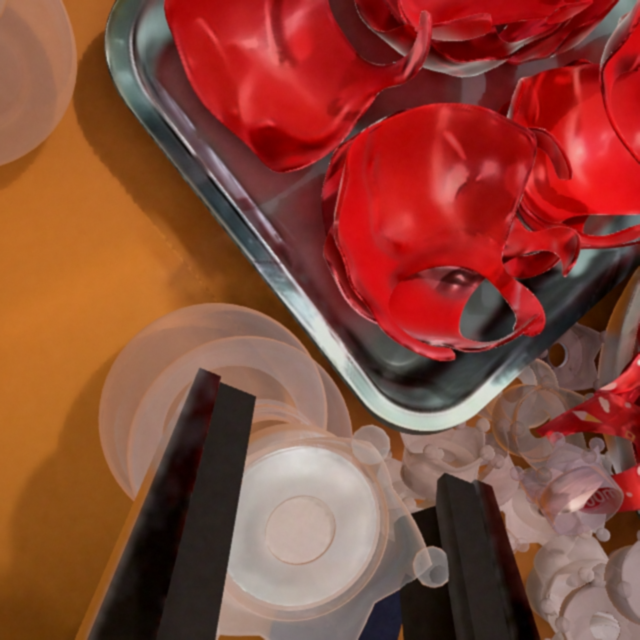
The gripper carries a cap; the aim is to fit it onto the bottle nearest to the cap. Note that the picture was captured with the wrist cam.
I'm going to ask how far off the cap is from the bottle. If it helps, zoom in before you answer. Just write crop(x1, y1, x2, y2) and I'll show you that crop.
crop(150, 330, 460, 640)
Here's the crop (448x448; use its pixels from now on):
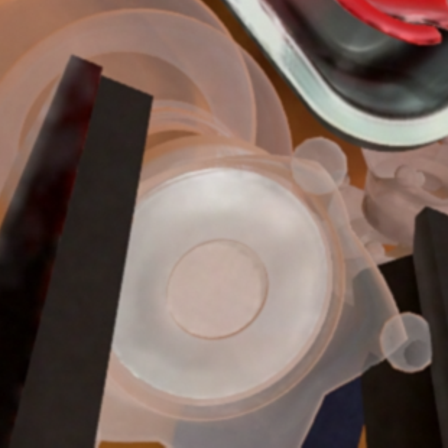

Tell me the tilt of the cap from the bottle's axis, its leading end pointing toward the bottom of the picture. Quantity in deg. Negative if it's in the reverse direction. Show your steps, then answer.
Leading end at (201, 252)
30 mm back along its center line: (240, 338)
If it were straight, that would be at (260, 325)
The difference has a component of 10.9 px toward the bottom of the picture
At about 7.79 px/mm, that's 10.9 / 7.79 = 1.4 mm
Its rear end leans asin(1.4 / 30) = 3° that way, so its leading end points toward the top of the picture
Final answer: -3

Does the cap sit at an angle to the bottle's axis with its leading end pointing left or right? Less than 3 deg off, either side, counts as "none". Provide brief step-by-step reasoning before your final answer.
Leading end at (201, 252)
30 mm back along its center line: (240, 338)
If it were straight, that would be at (260, 325)
The difference has a component of 19.7 px left
At about 7.53 px/mm, that's 19.7 / 7.53 = 2.6 mm
Its rear end leans asin(2.6 / 30) = 5° that way, so its leading end points right
Final answer: right

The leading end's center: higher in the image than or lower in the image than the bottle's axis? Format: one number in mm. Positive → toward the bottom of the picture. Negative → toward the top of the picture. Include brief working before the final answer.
Leading end at (201, 252), bottle at (170, 213)
Gap along the axis ≈ 28.6 mm
Pushed straight on, it lands at (163, 206)
Its miss has a component of 7.9 px toward the top of the picture
Scale that way ≈ 5.15 px/mm
Offset = 7.9 / 5.15 = 1.5 mm
Final answer: -1.5

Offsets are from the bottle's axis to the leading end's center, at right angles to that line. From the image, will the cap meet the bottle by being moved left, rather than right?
No

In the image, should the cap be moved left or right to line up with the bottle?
Right
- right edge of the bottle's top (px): (260, 205)
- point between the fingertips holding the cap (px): (261, 186)
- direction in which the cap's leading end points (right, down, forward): [-0.22, -0.06, 0.97]
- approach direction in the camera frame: [-0.30, -0.01, 0.95]
